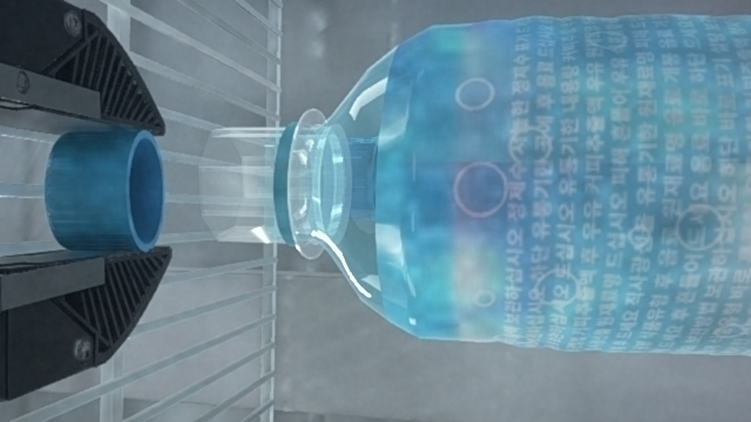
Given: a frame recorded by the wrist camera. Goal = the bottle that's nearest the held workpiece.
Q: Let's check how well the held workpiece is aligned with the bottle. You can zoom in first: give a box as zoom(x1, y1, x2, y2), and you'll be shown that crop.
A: zoom(0, 10, 310, 320)
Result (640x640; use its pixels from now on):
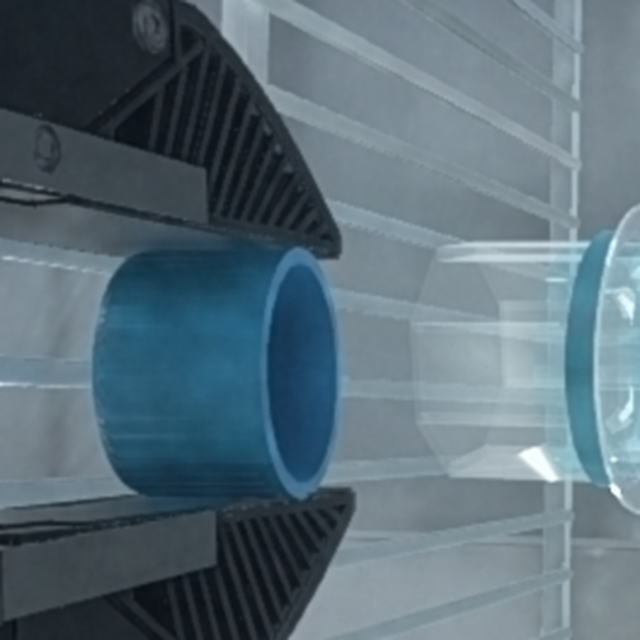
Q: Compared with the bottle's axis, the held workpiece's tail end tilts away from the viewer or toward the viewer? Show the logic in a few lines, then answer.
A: Leading end at [305, 373]
20 mm back along its center line: [144, 375]
If it were straight, that would be at [163, 371]
The difference has a component of 22.4 px toward the viewer
At about 5.0 px/mm, that's 22.4 / 5.0 = 4.5 mm
Its tail end leans asin(4.5 / 20) = 13° that way, so its leading end points away from the viewer
Answer: Toward
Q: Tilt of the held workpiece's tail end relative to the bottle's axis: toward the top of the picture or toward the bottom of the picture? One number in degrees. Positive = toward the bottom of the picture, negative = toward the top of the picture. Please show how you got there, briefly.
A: Leading end at [305, 373]
20 mm back along its center line: [144, 375]
If it were straight, that would be at [163, 371]
The difference has a component of 3.6 px toward the bottom of the picture
At about 7.87 px/mm, that's 3.6 / 7.87 = 0.5 mm
Its tail end leans asin(0.5 / 20) = 1° that way, so its leading end points toward the top of the picture
Answer: 1
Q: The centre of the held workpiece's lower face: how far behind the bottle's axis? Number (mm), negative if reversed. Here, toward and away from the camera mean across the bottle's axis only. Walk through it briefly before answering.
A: Leading end at [305, 373], bottle at [462, 357]
Gap along the axis ≈ 29.7 mm
Pushed straight on, it lands at [528, 377]
Its miss has a component of 66.2 px away from the viewer
Scale that way ≈ 3.42 px/mm
Offset = 66.2 / 3.42 = 19.4 mm
Answer: 19.4
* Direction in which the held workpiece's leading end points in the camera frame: [1.00, -0.01, 0.03]
